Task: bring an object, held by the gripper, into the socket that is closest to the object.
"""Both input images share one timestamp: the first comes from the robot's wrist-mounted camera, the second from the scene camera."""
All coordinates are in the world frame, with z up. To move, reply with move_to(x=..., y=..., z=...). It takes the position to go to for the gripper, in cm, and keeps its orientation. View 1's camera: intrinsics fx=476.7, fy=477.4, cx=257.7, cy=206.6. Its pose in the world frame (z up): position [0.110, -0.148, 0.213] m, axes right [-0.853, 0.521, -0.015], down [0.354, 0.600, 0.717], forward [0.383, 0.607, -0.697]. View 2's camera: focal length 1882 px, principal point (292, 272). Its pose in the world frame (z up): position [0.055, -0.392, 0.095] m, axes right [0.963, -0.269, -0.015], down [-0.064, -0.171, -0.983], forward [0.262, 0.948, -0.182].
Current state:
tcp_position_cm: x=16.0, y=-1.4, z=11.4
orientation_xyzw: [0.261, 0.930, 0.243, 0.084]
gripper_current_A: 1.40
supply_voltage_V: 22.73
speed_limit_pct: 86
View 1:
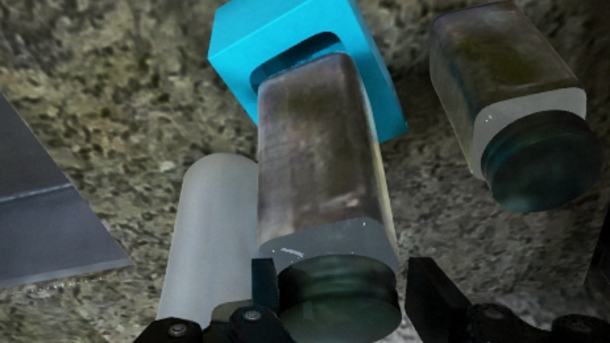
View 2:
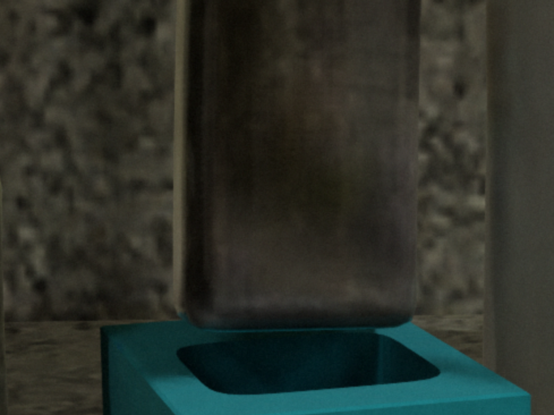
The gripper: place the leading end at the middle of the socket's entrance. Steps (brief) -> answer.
Now at x=16.0, y=-1.4, z=11.4
Move by x=0.2, y=-0.1, z=-0.8
x: 16.0 + 0.2 = 16.2
y: -1.4 - 0.1 = -1.5
z: 11.4 - 0.8 = 10.6
Answer: move_to(x=16.2, y=-1.5, z=10.6)
